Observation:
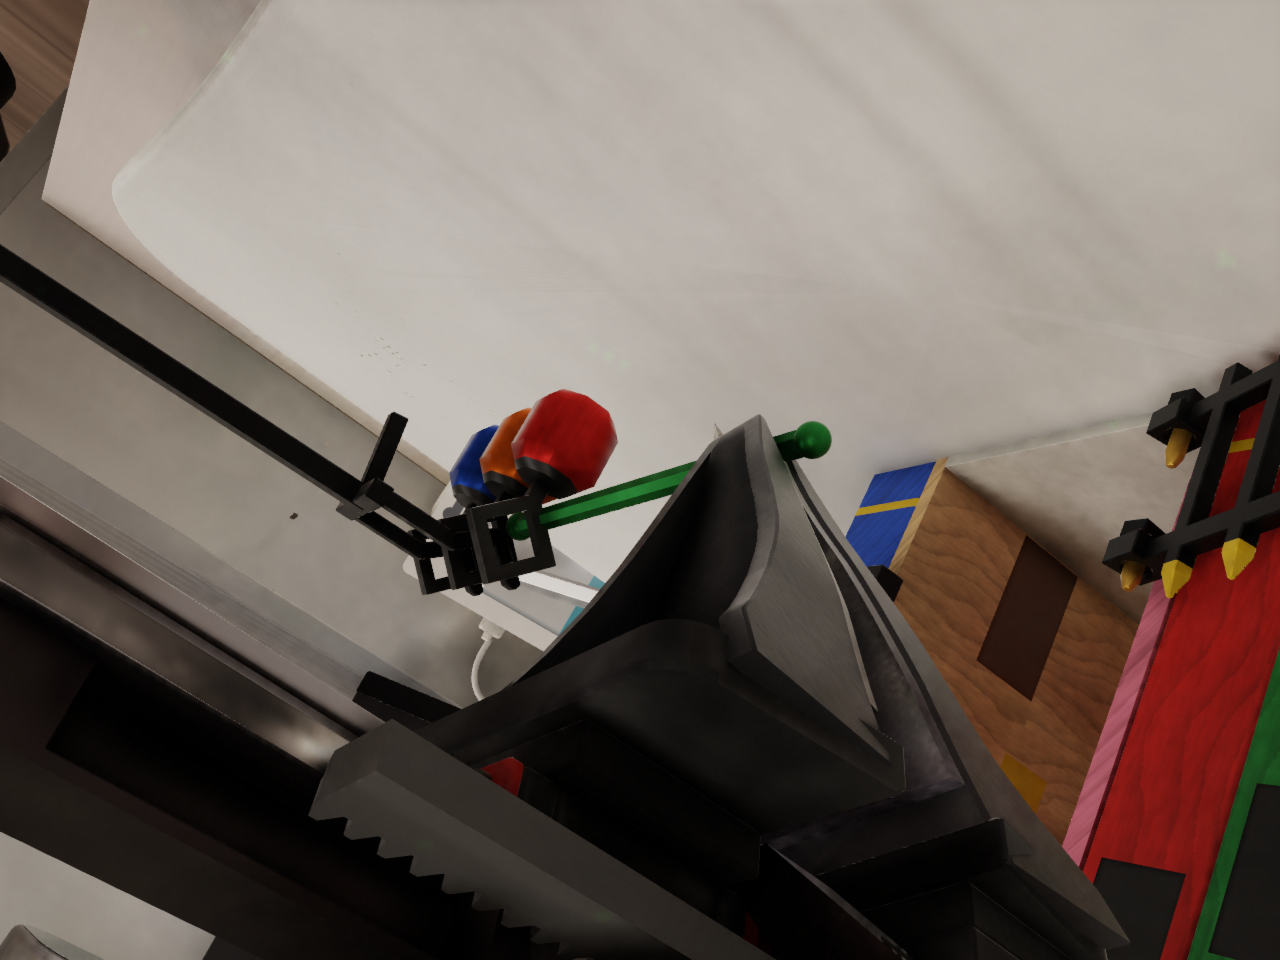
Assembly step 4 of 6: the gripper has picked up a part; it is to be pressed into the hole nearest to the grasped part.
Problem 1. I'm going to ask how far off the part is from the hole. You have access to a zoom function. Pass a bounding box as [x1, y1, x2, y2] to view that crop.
[420, 420, 610, 610]
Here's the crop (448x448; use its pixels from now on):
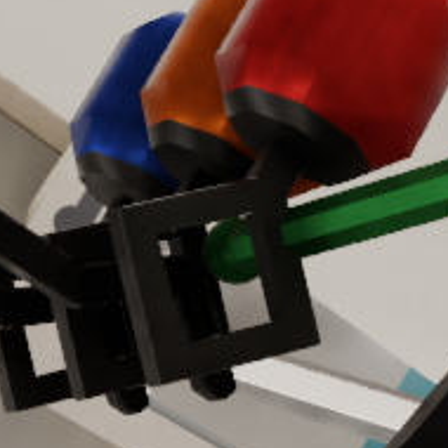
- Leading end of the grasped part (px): [217, 256]
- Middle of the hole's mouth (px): [143, 297]
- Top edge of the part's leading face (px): [209, 227]
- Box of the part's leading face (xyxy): [192, 227, 242, 285]
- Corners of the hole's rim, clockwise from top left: [83, 257], [179, 236], [202, 337], [107, 360]
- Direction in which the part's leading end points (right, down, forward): [-0.65, 0.20, 0.74]
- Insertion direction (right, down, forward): [-0.47, 0.14, 0.87]
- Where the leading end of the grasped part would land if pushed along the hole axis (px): [193, 263]
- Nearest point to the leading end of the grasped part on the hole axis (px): [167, 291]
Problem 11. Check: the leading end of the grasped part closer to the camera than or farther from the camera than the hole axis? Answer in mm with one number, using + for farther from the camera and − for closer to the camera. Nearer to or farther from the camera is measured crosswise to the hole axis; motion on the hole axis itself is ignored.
4.9
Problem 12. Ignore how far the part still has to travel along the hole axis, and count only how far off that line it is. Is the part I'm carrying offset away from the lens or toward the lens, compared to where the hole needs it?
It's offset away from the lens.
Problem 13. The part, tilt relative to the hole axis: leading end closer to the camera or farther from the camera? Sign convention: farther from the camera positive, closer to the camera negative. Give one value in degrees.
-13
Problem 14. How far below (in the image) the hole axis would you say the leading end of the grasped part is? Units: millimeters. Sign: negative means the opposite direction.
-1.6
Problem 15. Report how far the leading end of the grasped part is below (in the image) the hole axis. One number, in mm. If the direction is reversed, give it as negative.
-1.6
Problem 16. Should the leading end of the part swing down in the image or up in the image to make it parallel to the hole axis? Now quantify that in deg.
0 degrees
